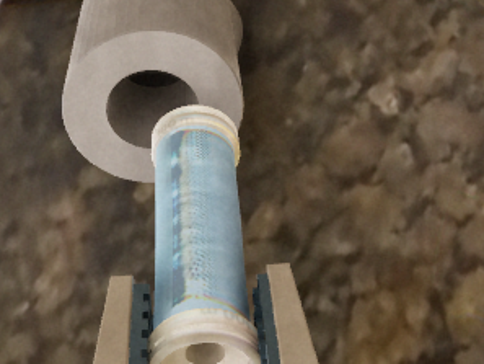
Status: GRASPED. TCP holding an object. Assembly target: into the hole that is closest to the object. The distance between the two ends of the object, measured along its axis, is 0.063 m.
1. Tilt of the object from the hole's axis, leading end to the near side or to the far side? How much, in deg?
6.3 degrees to the near side
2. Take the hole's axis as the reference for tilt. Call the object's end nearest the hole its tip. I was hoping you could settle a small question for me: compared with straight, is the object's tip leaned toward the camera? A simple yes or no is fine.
Yes
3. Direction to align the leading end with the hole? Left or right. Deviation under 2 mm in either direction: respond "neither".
left
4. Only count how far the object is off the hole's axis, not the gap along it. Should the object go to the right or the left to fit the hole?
It should go to the left.
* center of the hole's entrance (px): [153, 109]
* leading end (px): [195, 137]
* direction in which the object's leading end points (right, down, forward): [-0.06, -0.50, 0.86]
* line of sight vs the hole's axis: 33.2 degrees
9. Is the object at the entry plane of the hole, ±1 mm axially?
no
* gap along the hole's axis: 1.22 cm
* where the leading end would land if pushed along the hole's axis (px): [193, 108]
